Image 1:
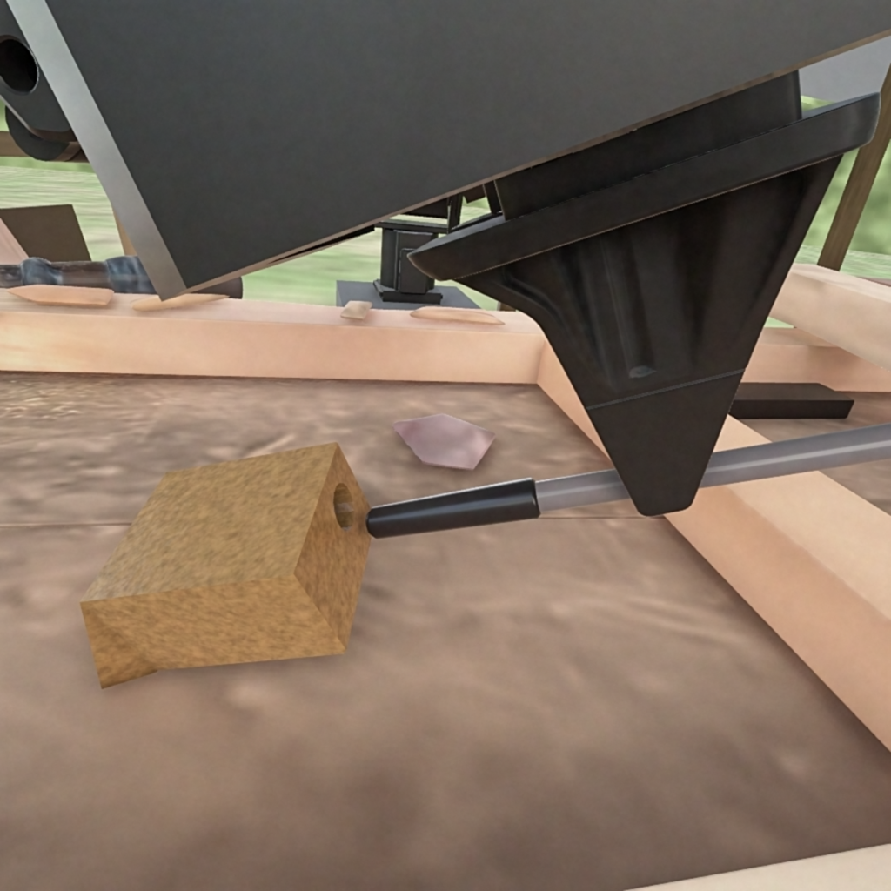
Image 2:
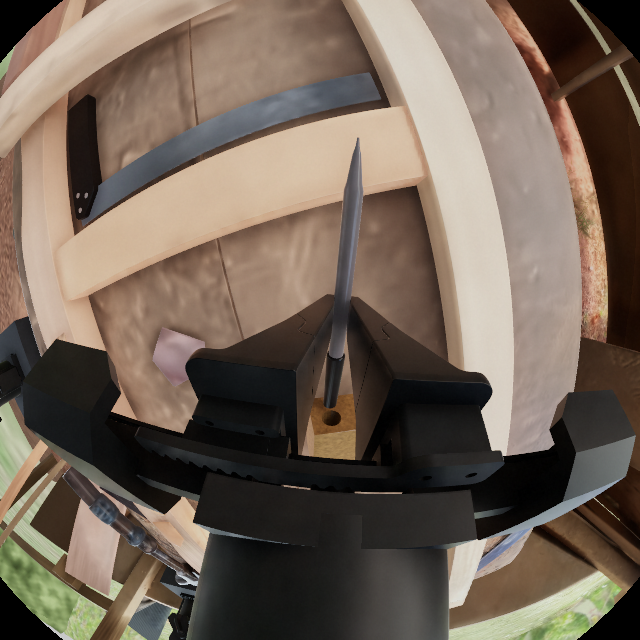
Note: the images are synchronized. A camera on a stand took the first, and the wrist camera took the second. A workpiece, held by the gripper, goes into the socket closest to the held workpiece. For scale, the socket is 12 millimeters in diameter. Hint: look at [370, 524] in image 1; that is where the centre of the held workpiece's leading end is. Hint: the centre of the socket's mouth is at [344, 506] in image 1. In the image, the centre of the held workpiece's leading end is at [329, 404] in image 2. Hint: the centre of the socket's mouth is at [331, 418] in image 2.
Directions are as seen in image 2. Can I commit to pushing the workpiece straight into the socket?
Not yet. Shift the workpiece 2.0 mm right and 7.0 mm to the near side. Then push it straight in.
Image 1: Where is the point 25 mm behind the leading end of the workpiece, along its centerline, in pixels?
[463, 509]
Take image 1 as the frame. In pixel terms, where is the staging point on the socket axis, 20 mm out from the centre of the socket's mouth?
[419, 495]
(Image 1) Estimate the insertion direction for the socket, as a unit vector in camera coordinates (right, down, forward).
[-0.96, 0.16, 0.22]
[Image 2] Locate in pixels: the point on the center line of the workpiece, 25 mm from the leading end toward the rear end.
[333, 377]
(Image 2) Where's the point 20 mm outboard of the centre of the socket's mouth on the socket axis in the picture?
[333, 397]
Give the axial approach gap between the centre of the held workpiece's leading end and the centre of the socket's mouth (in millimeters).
4.4
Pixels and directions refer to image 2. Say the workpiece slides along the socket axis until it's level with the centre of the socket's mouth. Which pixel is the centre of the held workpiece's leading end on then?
[329, 408]
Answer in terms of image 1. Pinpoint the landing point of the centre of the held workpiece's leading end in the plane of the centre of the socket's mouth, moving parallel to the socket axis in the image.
[354, 526]
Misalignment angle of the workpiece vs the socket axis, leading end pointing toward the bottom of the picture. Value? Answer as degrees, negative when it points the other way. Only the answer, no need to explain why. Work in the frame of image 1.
0.9
